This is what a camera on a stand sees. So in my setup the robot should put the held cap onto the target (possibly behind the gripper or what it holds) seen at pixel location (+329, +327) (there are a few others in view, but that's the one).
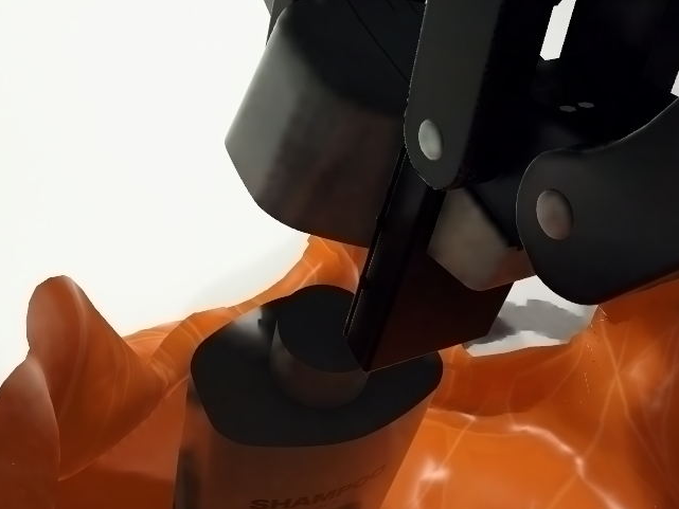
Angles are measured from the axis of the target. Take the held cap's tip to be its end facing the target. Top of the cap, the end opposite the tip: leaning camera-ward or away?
Away

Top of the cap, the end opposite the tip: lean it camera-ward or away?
Camera-ward

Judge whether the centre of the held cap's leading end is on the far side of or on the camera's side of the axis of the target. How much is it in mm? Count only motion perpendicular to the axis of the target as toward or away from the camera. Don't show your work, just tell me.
2.4 mm to the far side

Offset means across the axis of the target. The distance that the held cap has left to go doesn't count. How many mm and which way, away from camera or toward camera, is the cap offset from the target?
2.4 mm away from the camera.

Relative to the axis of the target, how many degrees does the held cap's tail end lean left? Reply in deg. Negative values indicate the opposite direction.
-12

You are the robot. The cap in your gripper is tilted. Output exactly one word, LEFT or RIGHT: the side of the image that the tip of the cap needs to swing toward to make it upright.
RIGHT

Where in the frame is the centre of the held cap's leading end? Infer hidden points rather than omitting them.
(372, 179)

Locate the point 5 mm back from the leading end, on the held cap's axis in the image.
(388, 152)

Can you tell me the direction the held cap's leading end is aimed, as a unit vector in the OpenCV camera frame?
[-0.36, 0.71, 0.60]

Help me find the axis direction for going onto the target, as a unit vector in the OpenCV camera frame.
[-0.10, 0.64, 0.76]

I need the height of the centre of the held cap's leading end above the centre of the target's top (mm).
34.0

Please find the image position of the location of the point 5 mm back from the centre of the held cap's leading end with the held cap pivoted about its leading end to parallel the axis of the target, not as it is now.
(380, 154)

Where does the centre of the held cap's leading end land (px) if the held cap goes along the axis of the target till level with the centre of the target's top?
(332, 316)
